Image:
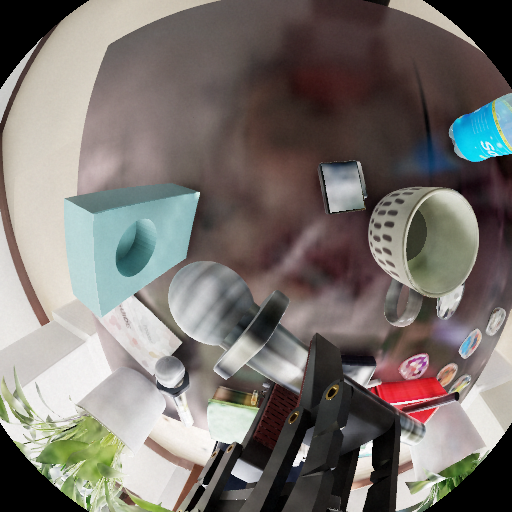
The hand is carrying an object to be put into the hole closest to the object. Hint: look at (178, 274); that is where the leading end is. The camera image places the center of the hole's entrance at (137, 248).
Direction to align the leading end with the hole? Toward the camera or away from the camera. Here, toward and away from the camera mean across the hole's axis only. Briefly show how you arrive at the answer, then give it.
Leading end at (178, 274), hole at (137, 248)
Gap along the axis ≈ 55.9 mm
Pushed straight in, it lands at (124, 246)
Its miss has a component of 12.4 px toward the camera
Scale that way ≈ 0.69 px/mm
Offset = 12.4 / 0.69 = 18.0 mm
Final answer: Away

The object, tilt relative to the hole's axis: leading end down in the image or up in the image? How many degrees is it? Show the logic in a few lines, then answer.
Leading end at (178, 274)
50 mm back along its center line: (232, 320)
If it were straight, that would be at (242, 304)
The difference has a component of 19.5 px down in the image
At about 1.47 px/mm, that's 19.5 / 1.47 = 13.3 mm
Its tail end leans asin(13.3 / 50) = 15° that way, so its leading end points up in the image
Final answer: Up, 15 degrees

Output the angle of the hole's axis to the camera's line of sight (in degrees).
54 degrees

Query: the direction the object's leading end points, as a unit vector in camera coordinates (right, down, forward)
[-0.79, -0.61, 0.11]

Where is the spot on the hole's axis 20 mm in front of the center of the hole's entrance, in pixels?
(154, 257)
